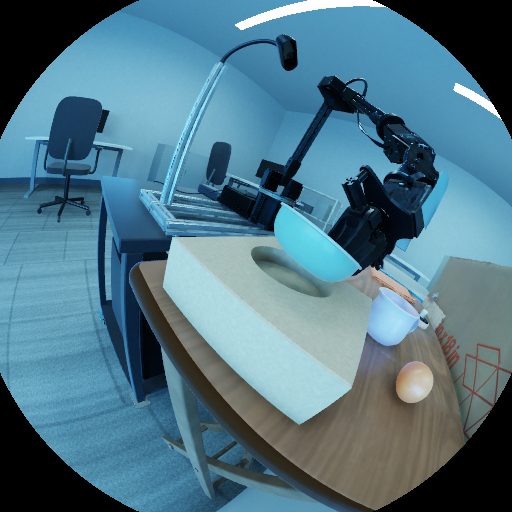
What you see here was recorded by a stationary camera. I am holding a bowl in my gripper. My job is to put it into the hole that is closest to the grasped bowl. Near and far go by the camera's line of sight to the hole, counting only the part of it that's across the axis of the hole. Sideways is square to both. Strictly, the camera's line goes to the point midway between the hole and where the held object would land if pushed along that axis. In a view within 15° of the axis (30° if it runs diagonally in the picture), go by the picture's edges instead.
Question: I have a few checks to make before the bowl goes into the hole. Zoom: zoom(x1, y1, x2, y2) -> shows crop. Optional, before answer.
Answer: zoom(200, 200, 350, 350)
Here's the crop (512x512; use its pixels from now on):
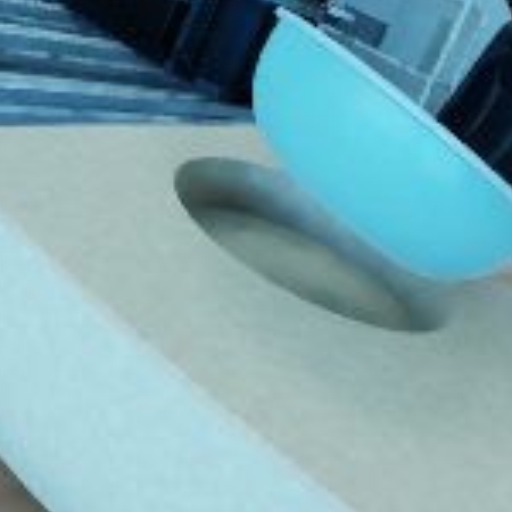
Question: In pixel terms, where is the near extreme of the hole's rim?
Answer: [288, 291]
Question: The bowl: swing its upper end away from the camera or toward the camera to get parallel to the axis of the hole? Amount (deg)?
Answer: 8° toward
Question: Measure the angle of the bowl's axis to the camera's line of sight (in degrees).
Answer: 82
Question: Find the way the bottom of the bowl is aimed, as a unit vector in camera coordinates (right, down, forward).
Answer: [-0.59, 0.76, 0.26]
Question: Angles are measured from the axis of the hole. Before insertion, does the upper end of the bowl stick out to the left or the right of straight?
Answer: right
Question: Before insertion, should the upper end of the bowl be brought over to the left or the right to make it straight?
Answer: left
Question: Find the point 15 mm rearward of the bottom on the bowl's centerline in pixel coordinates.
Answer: [391, 151]
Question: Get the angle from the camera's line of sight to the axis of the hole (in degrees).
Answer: 71
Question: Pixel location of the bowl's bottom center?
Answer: [345, 207]
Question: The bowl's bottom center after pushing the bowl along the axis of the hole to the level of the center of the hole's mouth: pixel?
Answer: [326, 242]
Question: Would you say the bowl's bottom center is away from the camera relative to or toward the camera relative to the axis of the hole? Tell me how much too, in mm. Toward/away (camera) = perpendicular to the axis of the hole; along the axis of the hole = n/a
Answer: Hard to tell from this view: somewhere between 10.0 mm toward and 0.0 mm. A closer look or another angle would help.
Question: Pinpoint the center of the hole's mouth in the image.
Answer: [320, 234]
